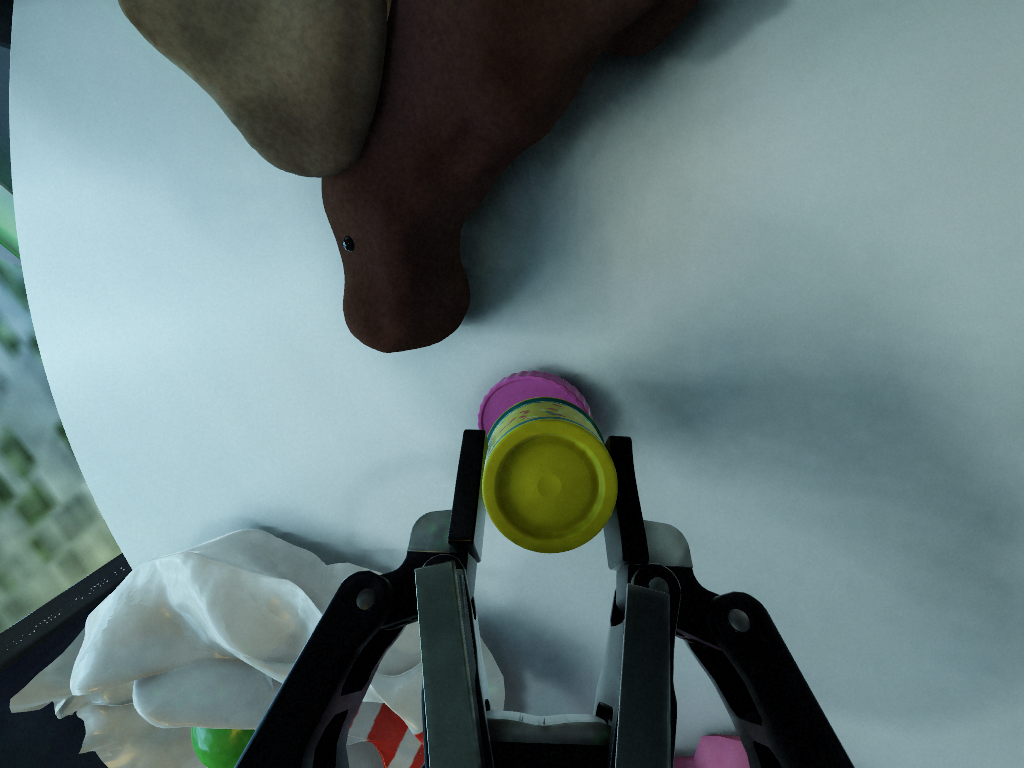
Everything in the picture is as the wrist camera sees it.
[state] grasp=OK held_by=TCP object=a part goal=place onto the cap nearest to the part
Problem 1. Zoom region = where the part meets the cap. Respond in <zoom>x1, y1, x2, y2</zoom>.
<zoom>380, 350, 680, 650</zoom>
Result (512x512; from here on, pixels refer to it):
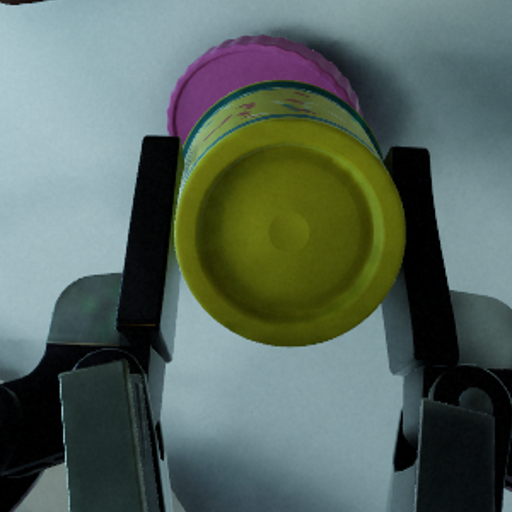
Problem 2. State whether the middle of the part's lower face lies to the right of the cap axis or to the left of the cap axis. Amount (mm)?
8.8 mm right
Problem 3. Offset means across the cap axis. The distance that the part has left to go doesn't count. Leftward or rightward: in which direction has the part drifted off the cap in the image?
Rightward
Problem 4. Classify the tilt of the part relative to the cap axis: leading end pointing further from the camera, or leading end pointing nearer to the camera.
further
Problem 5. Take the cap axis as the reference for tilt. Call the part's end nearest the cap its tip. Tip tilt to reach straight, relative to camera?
27° toward the camera.
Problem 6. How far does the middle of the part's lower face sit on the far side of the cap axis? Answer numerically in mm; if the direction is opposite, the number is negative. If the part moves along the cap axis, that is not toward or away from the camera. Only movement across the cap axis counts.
-5.0
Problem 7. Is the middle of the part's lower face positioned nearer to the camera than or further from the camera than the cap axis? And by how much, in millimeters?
5.0 mm nearer
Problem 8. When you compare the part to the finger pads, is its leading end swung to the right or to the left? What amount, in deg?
0°
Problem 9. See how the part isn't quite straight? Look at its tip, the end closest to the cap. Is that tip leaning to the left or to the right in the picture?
Left
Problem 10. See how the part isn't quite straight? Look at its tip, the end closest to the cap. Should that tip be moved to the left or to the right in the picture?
Right
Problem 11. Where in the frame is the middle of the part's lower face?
(279, 180)
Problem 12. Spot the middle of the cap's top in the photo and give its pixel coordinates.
(261, 134)
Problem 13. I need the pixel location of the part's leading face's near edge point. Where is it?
(317, 85)
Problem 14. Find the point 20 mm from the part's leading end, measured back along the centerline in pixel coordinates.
(283, 198)
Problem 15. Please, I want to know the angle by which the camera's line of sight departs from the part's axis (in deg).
10
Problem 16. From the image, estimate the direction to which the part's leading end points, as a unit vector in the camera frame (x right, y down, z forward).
[0.05, 0.00, 1.00]
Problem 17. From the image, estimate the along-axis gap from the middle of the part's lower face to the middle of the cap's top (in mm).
22.4
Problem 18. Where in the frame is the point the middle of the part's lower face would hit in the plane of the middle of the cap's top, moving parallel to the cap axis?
(298, 133)
